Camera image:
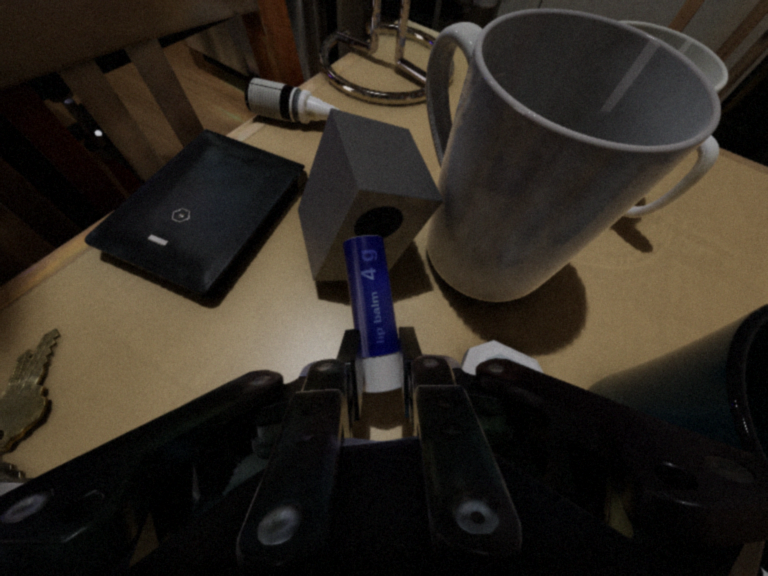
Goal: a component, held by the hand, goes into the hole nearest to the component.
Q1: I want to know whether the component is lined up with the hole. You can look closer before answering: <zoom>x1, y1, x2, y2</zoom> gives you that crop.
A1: <zoom>250, 170, 480, 400</zoom>
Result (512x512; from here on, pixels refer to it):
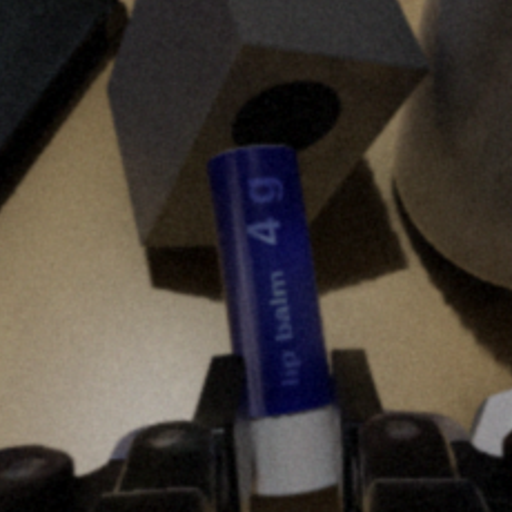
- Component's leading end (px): (251, 157)
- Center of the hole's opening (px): (286, 121)
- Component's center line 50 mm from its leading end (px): (286, 399)
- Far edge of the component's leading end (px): (258, 167)
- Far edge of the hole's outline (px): (295, 152)
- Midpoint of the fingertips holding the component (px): (289, 398)
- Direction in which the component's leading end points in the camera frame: [-0.15, -0.98, 0.11]
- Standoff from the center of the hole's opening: 0.93 cm
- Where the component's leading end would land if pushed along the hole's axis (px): (240, 123)
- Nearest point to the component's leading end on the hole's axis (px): (298, 154)

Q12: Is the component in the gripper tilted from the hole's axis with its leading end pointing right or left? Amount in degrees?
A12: Right, 10°

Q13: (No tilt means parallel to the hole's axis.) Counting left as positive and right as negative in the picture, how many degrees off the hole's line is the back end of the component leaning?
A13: 10°

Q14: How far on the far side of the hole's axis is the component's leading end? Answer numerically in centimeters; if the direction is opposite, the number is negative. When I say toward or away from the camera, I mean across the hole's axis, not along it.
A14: -0.46

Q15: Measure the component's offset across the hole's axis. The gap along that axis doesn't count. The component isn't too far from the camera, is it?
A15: No, it isn't.

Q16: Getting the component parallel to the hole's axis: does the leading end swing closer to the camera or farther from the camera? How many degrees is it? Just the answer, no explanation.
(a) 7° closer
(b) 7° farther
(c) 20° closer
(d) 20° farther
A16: d

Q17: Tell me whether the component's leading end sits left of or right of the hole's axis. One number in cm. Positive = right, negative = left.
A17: -0.97

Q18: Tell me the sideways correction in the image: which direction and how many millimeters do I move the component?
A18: Right, 9.7 mm
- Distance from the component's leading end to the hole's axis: 1.07 cm
